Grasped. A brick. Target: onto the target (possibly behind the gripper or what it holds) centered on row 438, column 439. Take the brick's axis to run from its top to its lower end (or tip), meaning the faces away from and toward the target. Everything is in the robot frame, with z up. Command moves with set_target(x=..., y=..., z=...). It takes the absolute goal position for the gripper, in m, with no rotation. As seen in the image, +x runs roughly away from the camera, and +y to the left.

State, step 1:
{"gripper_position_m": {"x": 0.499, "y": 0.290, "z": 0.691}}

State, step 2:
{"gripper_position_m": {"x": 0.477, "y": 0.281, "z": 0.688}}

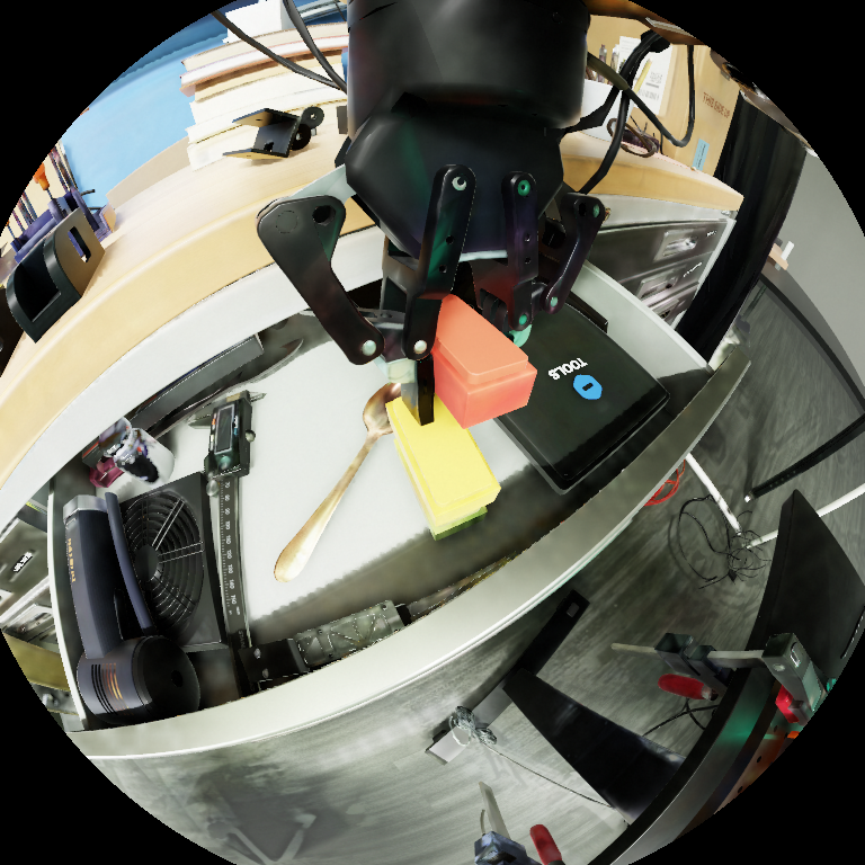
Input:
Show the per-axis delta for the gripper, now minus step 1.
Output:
{"x": -0.022, "y": -0.009, "z": -0.003}
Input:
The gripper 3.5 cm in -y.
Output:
set_target(x=0.477, y=0.246, z=0.688)
